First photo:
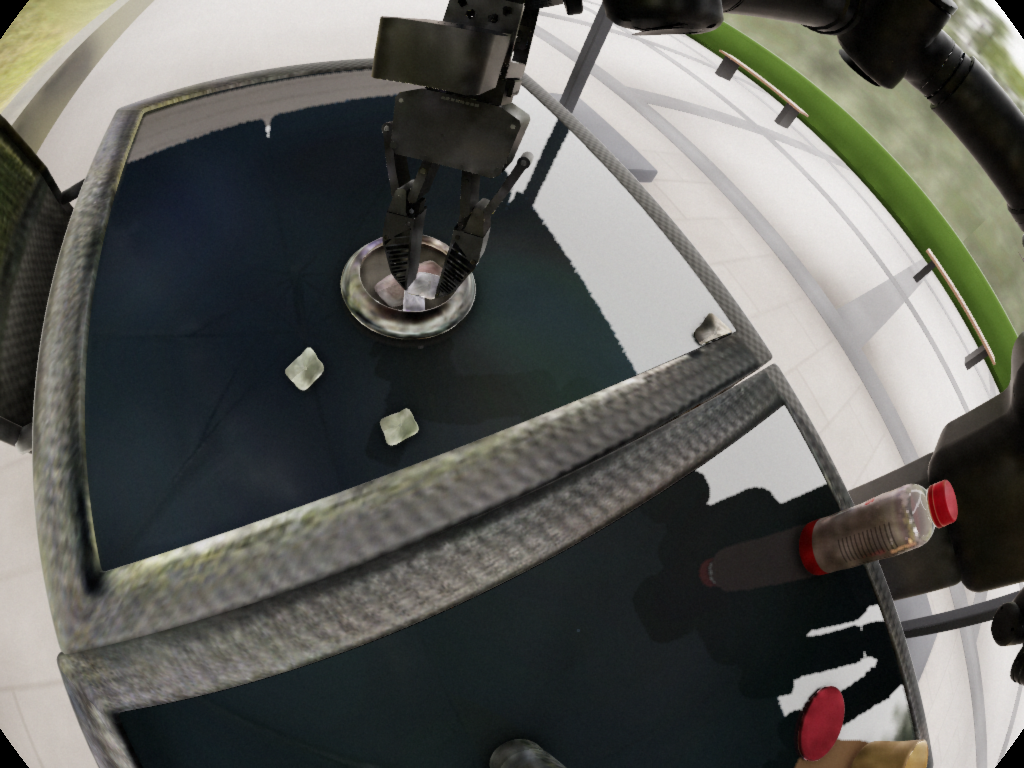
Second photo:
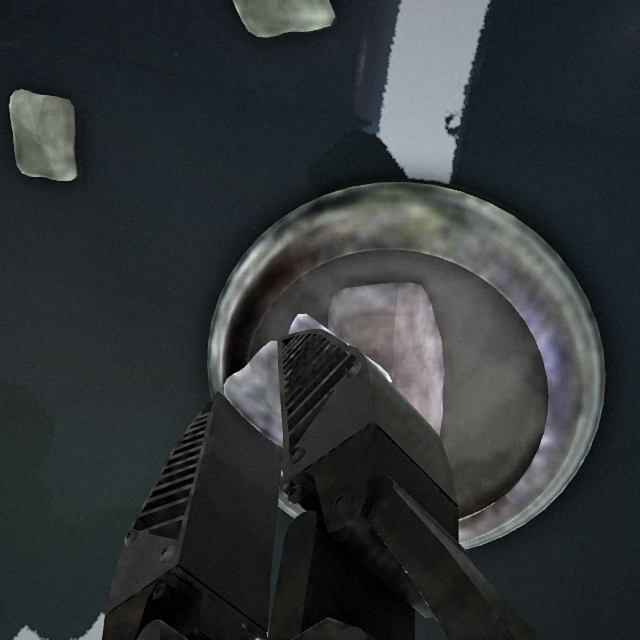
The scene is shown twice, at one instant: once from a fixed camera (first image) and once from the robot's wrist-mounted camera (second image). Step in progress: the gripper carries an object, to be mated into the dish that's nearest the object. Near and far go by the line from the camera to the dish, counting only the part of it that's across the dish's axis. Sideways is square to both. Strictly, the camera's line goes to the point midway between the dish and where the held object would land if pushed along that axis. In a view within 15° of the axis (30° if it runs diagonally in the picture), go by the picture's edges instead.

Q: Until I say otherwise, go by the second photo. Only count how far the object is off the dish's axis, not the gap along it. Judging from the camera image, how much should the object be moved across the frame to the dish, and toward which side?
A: 27.8 mm toward the right

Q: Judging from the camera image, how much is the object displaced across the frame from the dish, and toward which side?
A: 27.8 mm toward the left

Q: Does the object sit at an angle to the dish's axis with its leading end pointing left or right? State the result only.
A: Left

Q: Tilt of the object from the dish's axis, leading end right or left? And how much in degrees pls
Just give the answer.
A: Left, 8°
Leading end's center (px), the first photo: (426, 286)
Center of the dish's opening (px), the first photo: (410, 270)
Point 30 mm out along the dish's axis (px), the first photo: (413, 245)
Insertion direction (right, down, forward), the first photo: [-0.28, 0.47, 0.84]
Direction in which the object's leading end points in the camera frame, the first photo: [-0.25, 0.59, 0.77]
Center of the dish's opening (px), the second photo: (389, 400)
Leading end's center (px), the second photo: (282, 398)
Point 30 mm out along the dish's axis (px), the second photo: (376, 446)
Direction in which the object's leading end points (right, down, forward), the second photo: [0.08, -0.33, 0.94]
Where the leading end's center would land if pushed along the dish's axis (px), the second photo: (291, 384)
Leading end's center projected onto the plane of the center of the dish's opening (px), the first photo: (424, 294)
